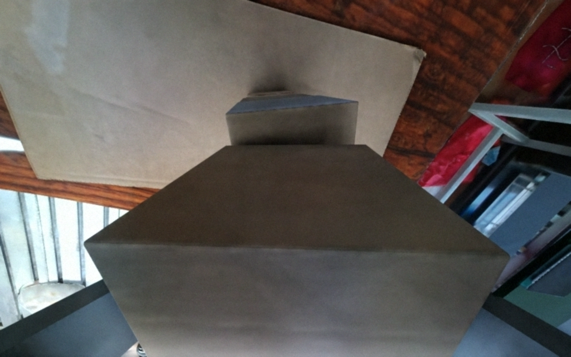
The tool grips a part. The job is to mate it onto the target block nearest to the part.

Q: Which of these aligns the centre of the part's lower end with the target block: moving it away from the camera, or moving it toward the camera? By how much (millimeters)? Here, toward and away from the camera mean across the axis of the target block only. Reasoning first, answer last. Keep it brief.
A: Leading end at (294, 206), target block at (297, 172)
Gap along the axis ≈ 9.4 mm
Pushed straight on, it lands at (291, 196)
Its miss has a component of 20.5 px away from the camera
Scale that way ≈ 1.7 px/mm
Offset = 20.5 / 1.7 = 12.1 mm
Answer: Toward, 12.1 mm

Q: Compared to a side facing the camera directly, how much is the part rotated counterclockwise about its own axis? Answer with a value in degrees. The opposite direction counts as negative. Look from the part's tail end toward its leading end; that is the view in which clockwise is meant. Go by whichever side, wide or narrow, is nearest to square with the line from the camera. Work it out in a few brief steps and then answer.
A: Across its leading end, its midline runs from (234, 205) to (356, 207)
Square to the camera, that would run from (234, 203) to (356, 209)
So it's rolled about 2° counterclockwise
Answer: 2

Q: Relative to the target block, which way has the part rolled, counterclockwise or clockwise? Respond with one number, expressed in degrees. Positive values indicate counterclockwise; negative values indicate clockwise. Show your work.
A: Across its leading end, its midline runs from (234, 205) to (356, 207)
Matched to the target block, that would run from (234, 208) to (357, 204)
So it's rolled about 3° clockwise
Answer: -3

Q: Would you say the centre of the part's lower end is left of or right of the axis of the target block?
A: Left

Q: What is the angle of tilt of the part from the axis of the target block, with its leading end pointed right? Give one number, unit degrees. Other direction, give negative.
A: 10

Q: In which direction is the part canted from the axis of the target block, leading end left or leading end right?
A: Right

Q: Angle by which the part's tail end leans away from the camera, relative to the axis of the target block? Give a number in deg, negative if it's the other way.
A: -6
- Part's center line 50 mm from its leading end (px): (289, 316)
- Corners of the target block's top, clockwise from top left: (223, 113), (359, 100), (349, 213), (247, 228)
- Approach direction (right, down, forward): [-0.14, -0.43, 0.89]
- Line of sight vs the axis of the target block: 27°
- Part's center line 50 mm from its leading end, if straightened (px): (330, 320)
